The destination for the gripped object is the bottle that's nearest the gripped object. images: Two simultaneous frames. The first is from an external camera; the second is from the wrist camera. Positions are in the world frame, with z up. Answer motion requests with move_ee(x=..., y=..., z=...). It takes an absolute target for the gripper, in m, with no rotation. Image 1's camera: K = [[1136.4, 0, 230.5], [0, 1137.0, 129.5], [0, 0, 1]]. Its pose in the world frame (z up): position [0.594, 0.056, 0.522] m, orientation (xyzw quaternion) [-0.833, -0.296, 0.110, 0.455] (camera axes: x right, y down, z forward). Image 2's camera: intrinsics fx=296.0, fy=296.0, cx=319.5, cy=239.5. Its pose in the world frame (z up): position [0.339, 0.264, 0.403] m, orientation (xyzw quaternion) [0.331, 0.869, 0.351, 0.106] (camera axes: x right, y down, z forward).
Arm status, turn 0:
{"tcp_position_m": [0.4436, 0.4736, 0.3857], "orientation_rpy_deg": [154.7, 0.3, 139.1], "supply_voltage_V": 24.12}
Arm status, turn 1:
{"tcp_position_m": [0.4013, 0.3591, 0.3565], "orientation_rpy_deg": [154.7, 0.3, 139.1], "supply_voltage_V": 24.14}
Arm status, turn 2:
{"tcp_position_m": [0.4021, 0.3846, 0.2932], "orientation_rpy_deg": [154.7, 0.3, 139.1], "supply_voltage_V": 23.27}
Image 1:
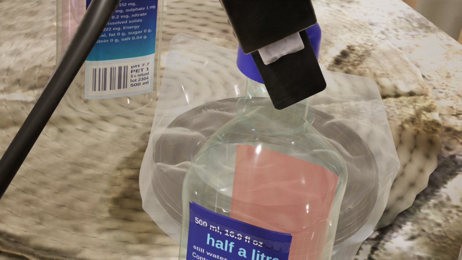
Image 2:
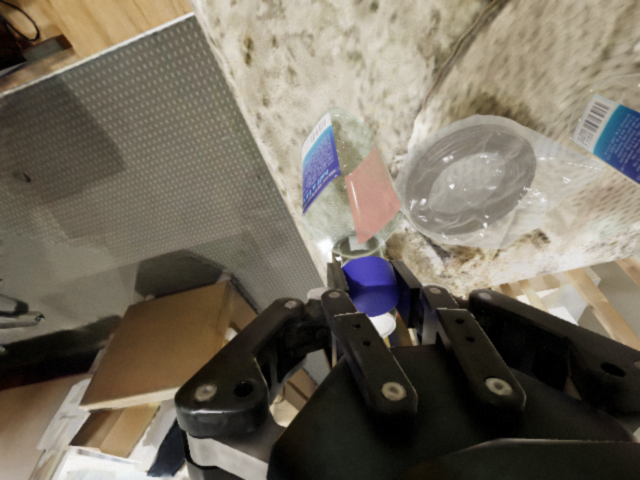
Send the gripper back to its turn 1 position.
move_ee(x=0.4013, y=0.3591, z=0.3565)

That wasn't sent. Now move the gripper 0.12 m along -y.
move_ee(x=0.4021, y=0.2646, z=0.2932)

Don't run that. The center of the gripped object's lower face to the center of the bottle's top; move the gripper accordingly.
move_ee(x=0.4032, y=0.3863, z=0.2864)
